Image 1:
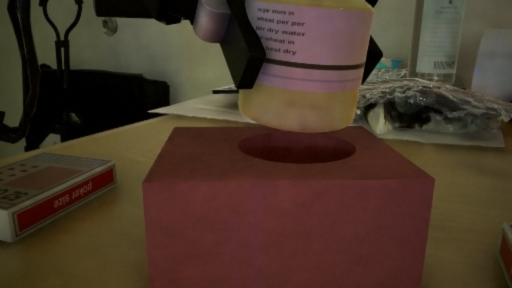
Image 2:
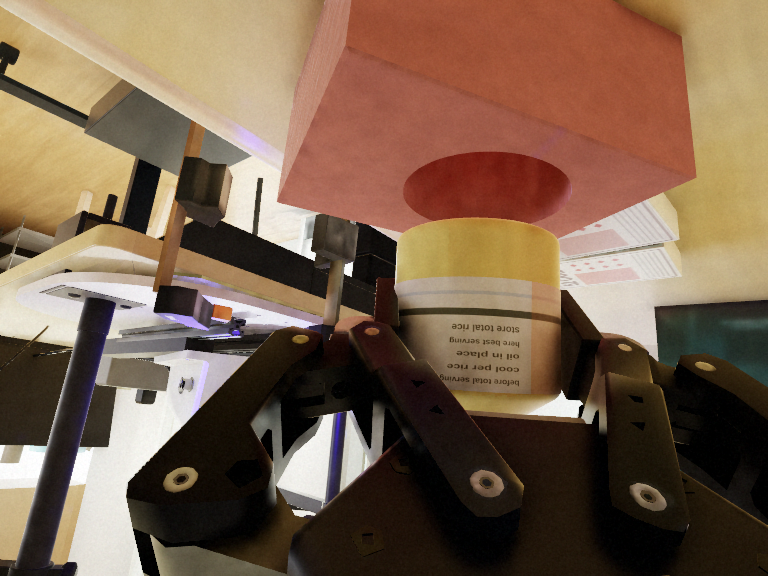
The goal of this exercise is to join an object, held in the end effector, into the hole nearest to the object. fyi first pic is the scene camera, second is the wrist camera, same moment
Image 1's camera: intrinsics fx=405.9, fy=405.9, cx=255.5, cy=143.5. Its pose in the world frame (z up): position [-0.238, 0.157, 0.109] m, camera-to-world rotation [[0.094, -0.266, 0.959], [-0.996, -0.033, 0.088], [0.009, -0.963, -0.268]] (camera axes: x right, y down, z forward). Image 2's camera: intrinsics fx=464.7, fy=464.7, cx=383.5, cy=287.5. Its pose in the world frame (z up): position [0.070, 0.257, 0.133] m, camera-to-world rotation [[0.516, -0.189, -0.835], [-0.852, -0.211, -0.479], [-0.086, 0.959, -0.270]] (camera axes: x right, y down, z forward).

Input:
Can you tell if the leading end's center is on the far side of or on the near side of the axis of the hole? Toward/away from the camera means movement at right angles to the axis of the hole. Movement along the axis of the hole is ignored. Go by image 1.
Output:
near side
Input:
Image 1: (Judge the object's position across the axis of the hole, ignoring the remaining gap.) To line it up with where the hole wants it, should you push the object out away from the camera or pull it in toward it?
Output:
Push out
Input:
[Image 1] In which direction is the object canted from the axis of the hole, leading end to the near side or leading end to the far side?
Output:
far side
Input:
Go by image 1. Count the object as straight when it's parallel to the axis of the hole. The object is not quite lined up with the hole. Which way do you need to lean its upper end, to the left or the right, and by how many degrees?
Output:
To the left, 4.9°
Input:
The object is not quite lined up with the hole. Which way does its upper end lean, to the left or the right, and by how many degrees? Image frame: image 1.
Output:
To the right, 4.9°
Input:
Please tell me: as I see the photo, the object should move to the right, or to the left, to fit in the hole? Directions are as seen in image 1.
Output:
To the right
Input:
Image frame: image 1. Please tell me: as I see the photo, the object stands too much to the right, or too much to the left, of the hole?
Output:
Too much to the left
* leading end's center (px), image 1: (294, 116)
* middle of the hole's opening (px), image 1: (296, 145)
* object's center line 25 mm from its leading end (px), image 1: (301, 64)
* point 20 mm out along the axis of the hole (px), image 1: (297, 105)
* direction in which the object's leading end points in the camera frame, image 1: [-0.09, 0.93, 0.36]
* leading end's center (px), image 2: (476, 238)
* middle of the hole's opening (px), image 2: (484, 196)
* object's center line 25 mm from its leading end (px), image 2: (474, 309)
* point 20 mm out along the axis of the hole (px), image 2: (482, 249)
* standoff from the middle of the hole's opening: 15.3 mm
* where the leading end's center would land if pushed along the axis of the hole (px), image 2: (477, 198)
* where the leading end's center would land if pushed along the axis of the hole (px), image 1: (293, 146)
